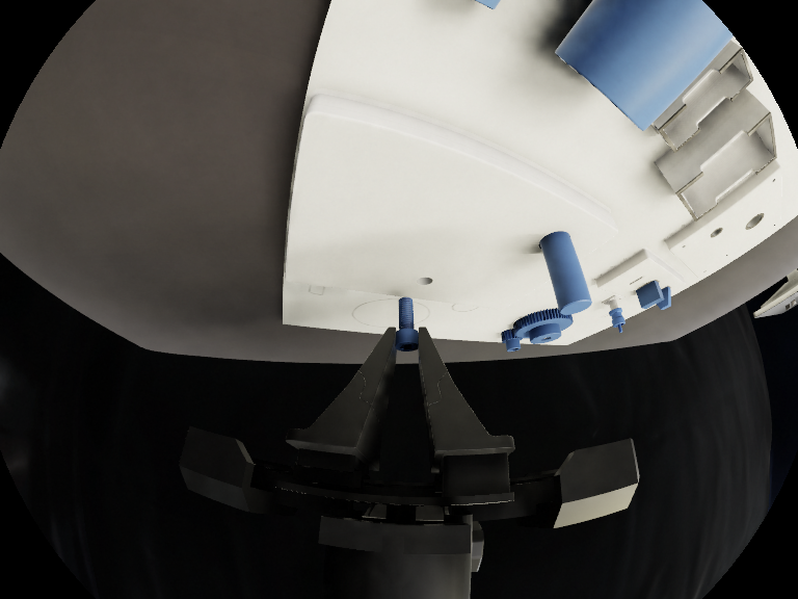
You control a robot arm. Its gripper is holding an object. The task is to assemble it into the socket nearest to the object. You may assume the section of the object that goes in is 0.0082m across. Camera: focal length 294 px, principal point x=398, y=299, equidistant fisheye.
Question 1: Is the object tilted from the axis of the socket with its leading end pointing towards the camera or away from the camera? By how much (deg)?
away, 7°
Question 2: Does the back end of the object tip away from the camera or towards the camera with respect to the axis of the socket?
towards
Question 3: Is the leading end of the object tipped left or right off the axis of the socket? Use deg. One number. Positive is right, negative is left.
0
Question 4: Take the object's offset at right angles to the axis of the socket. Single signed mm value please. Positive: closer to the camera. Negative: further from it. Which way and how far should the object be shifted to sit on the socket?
6.9
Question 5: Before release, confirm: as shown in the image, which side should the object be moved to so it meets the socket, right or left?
Right
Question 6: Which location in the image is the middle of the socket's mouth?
x=424, y=281
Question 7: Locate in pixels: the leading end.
x=405, y=300
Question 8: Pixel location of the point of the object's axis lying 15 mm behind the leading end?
x=406, y=324
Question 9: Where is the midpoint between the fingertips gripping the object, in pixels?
x=409, y=330
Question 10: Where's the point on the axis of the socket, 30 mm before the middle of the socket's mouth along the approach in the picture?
x=428, y=333
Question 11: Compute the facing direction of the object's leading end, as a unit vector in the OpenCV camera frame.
[-0.02, -0.85, 0.53]
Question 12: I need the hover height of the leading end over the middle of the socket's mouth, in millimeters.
7.9 mm
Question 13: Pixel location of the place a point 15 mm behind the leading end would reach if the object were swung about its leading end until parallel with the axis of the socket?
x=406, y=325
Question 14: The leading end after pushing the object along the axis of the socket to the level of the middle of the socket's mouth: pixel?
x=405, y=288
